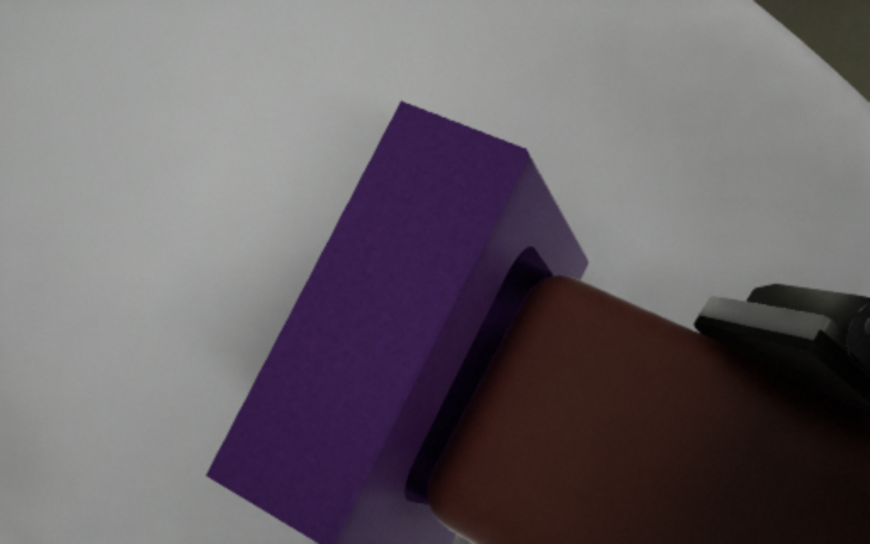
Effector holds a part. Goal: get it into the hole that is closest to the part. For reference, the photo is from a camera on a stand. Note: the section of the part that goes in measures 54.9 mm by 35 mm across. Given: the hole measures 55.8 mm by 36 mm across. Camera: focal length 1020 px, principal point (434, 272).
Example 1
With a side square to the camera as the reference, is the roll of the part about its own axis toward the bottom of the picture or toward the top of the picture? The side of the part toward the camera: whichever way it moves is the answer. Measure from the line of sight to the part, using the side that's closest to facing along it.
Up

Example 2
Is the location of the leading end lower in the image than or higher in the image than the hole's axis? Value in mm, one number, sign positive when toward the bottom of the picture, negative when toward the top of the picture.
1.8

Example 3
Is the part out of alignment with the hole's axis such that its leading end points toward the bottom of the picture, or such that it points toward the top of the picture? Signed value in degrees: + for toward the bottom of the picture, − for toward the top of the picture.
-0.9

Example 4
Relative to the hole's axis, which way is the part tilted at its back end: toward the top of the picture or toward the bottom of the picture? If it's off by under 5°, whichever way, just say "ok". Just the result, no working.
ok

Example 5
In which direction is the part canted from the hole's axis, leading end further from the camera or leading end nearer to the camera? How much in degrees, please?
Further, 1.3°

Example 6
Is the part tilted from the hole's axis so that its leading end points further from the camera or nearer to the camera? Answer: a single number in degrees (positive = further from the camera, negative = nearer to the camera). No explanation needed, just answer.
1.3

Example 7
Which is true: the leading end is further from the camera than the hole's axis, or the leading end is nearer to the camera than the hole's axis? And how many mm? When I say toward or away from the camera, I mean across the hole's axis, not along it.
Further, 1.5 mm

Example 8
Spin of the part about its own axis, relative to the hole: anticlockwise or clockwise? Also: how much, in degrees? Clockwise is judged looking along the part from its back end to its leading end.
Clockwise, 2.5°

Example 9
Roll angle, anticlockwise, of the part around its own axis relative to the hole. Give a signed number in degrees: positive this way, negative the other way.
-2.5
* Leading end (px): (491, 394)
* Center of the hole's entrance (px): (484, 380)
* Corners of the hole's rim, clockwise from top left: (525, 236), (558, 282), (448, 508), (395, 499)
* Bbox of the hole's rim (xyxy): [395, 236, 558, 508]
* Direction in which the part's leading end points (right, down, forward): [-0.83, -0.39, 0.40]
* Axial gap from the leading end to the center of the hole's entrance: 2.2 mm
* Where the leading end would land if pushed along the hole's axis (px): (482, 389)
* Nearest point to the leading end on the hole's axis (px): (493, 385)
